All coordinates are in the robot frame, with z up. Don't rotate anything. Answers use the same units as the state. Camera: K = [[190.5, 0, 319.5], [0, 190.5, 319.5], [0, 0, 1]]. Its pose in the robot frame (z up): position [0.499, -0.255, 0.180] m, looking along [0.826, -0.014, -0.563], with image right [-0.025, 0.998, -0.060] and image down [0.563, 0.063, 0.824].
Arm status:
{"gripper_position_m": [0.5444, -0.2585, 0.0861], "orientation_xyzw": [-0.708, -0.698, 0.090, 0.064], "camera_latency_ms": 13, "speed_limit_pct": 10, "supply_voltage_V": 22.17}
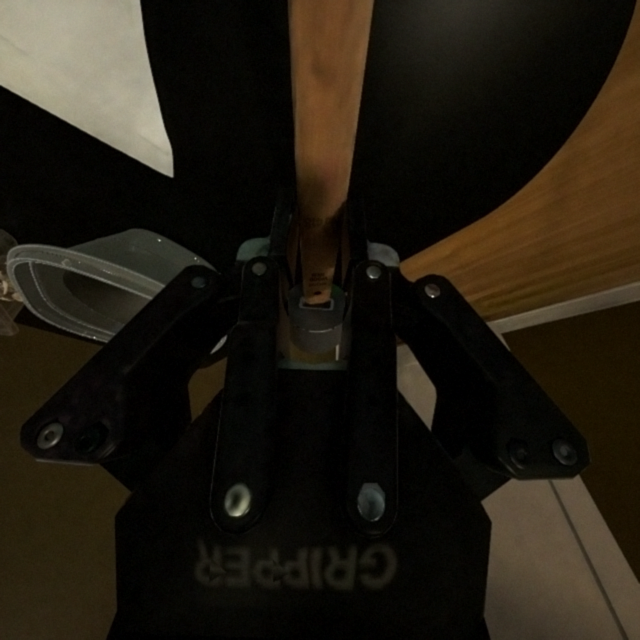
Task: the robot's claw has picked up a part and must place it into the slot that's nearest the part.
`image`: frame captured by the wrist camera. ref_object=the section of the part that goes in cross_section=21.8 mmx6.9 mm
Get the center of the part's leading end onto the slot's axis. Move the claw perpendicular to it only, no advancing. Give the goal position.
[0.5444, -0.2585, 0.0861]
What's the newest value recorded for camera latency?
13 ms
